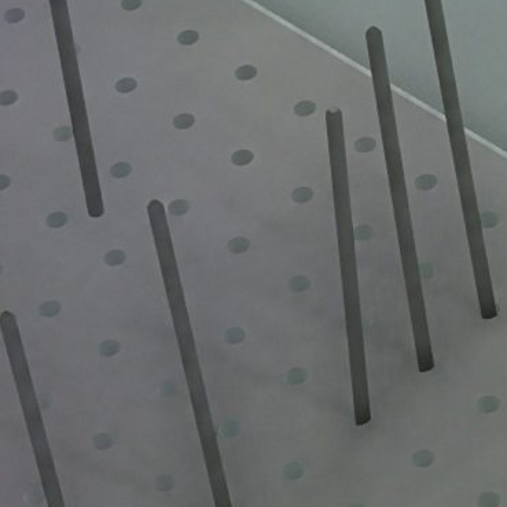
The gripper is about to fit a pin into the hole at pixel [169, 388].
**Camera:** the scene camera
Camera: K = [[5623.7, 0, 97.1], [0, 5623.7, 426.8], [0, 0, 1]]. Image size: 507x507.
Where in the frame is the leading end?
(96, 213)
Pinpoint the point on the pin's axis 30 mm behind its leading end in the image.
(66, 48)
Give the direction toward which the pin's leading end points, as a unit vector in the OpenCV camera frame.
[0.10, 0.51, 0.86]
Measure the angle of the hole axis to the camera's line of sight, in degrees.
46 deg
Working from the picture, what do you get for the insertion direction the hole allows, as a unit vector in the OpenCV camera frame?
[0.17, 0.69, 0.70]
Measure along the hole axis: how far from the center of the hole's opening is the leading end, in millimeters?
33 mm
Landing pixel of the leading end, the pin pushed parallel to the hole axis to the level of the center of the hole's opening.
(148, 434)
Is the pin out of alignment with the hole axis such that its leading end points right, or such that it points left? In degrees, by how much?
Left, 2 deg
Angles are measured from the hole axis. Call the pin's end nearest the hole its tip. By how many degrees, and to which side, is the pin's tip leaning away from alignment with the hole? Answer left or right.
2 degrees, left
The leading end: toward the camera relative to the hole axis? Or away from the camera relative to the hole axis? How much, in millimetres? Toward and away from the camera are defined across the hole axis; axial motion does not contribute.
Toward, 6 mm
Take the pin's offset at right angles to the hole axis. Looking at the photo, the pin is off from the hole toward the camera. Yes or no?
Yes
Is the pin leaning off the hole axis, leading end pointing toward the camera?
No
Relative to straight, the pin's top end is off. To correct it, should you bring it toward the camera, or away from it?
away
